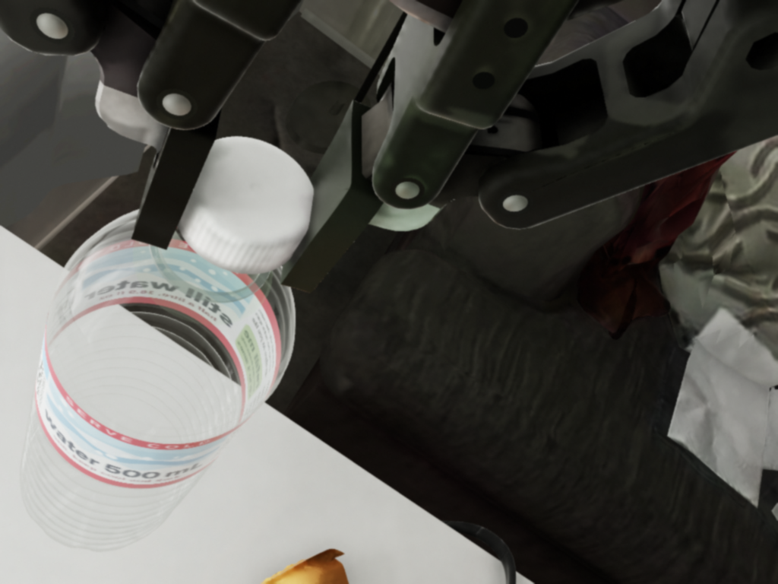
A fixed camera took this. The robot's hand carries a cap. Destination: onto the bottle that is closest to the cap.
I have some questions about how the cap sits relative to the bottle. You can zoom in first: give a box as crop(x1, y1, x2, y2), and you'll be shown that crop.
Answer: crop(70, 110, 320, 360)
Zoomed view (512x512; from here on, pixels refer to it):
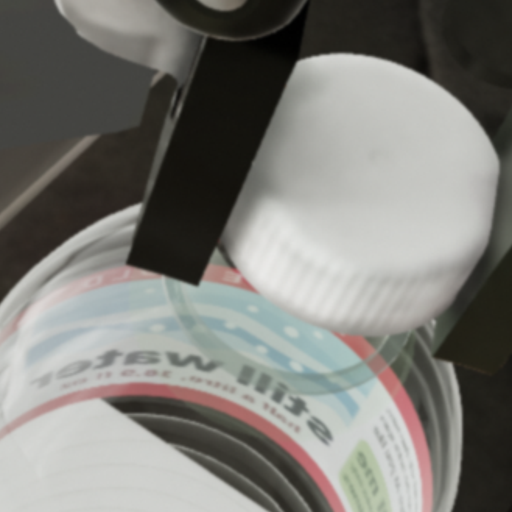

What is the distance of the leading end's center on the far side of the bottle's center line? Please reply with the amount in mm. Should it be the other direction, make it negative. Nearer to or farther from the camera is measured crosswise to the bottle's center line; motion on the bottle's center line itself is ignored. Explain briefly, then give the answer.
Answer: Leading end at [348, 220], bottle at [294, 278]
Gap along the axis ≈ 14.7 mm
Pushed straight on, it lands at [310, 297]
Its miss has a component of 10.0 px to the near side
Scale that way ≈ 7.3 px/mm
Offset = 10.0 / 7.3 = 1.4 mm
Answer: -1.4

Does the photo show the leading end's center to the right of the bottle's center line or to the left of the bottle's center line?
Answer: right

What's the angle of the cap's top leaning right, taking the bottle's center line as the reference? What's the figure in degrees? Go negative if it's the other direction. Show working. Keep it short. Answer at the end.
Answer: Leading end at [348, 220]
10 mm back along its center line: [377, 164]
If it were straight, that would be at [376, 162]
The difference has a component of 1.2 px right
At about 10.5 px/mm, that's 1.2 / 10.5 = 0.1 mm
Its top leans asin(0.1 / 10) = 1° that way, so its leading end points left
Answer: 1
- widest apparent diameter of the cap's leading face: 271 px
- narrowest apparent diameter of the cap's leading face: 208 px
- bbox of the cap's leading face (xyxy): [213, 112, 472, 336]
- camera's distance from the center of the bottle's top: 16.9 cm
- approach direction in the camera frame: [-0.44, 0.49, 0.75]
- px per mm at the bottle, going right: 9.3
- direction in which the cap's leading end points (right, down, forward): [-0.44, 0.47, 0.77]
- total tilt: 2 deg
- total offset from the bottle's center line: 2.7 mm
